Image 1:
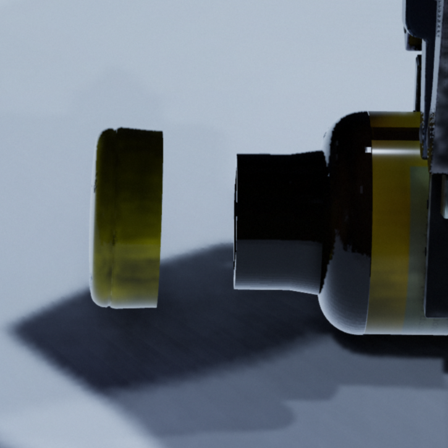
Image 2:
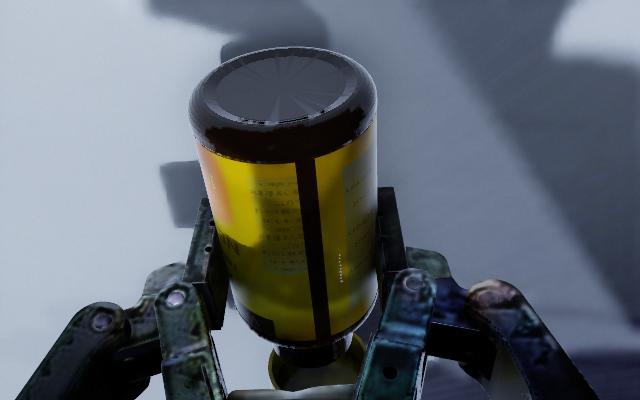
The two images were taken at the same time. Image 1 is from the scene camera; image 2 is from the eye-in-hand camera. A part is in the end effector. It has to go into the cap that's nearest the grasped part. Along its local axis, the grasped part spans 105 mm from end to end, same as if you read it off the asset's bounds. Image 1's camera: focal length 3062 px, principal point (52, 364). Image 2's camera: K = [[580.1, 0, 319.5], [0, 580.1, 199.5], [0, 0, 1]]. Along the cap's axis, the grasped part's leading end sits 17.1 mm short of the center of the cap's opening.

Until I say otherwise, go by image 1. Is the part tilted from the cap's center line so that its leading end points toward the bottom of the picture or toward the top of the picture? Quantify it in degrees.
Down, 1°

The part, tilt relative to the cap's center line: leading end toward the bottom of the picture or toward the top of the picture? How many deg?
Down, 1°

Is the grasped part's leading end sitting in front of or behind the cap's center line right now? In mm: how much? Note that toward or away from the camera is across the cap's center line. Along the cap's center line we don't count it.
Behind, 0.9 mm

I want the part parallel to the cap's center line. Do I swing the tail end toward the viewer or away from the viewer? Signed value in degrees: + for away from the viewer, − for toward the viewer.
2

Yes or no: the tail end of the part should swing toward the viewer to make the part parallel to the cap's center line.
No

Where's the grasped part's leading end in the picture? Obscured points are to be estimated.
(235, 221)

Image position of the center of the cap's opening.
(159, 218)

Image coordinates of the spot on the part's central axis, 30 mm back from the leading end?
(369, 222)

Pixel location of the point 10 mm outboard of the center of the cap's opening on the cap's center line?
(203, 220)

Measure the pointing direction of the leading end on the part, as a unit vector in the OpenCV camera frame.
[-1.00, -0.02, 0.04]

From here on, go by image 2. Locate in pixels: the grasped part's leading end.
(311, 333)

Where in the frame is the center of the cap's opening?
(318, 361)

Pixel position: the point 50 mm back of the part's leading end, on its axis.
(299, 236)

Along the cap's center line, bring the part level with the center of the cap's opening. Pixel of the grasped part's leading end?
(316, 361)

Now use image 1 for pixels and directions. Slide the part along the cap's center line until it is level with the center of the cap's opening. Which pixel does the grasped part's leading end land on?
(159, 218)
